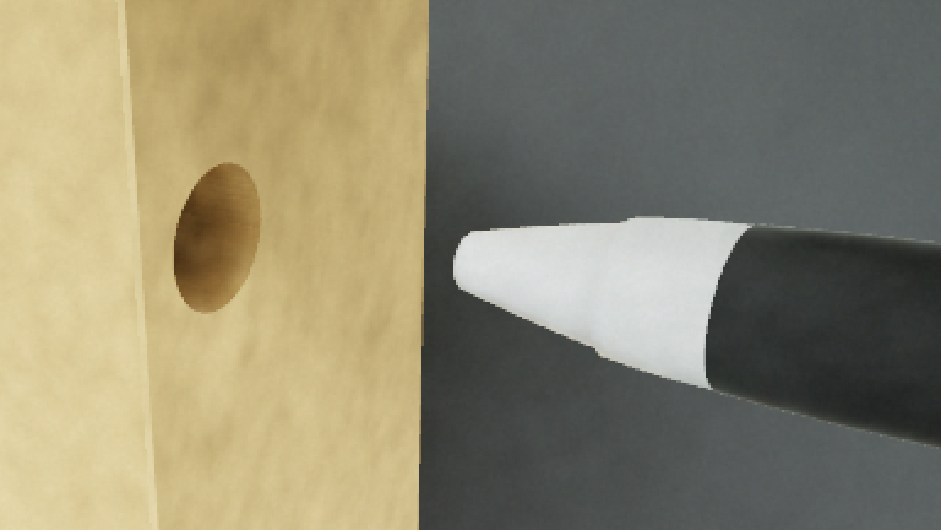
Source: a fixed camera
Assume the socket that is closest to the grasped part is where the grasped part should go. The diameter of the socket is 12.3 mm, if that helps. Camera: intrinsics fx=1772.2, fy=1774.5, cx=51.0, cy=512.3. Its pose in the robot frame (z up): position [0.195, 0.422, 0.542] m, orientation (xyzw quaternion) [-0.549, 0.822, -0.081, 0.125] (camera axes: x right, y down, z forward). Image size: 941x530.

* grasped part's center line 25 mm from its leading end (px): [842, 328]
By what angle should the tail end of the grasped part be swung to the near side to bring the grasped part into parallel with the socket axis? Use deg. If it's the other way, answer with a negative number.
1
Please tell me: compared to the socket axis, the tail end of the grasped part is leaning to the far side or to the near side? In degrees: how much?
far side, 1°
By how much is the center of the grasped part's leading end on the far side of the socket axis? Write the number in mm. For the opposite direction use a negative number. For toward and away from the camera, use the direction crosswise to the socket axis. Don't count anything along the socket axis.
-8.9
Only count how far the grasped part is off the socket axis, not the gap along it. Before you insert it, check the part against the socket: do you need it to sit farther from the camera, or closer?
Farther
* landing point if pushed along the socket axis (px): [161, 199]
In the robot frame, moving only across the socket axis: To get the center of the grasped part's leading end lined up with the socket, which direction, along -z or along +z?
-z
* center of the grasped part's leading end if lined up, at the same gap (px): [511, 300]
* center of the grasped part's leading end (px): [465, 259]
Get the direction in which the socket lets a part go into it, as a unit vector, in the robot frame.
[0.69, 0.61, -0.40]
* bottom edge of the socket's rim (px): [202, 313]
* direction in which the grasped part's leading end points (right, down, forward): [-0.78, -0.25, 0.58]
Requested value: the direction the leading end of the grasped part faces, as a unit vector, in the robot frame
[0.67, 0.63, -0.39]
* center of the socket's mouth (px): [218, 238]
